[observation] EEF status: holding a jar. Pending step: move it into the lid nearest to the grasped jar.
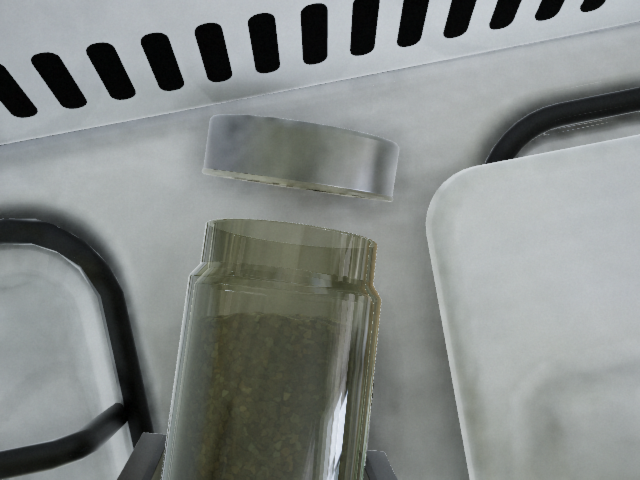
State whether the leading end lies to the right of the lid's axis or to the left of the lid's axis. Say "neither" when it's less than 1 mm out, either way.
neither

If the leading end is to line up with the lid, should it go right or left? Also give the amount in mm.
0 mm

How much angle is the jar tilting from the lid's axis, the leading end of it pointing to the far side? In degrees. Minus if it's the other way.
+11

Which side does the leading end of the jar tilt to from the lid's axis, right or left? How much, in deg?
1 degree left

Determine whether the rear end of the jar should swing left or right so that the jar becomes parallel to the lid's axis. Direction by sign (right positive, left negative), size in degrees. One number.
-1
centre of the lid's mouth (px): (297, 186)
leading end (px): (292, 233)
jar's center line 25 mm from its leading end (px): (279, 340)
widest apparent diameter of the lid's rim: 173 px
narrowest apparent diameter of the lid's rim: 4 px
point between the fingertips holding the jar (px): (261, 478)
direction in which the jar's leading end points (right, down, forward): [0.11, -0.99, 0.12]
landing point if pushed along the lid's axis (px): (298, 187)
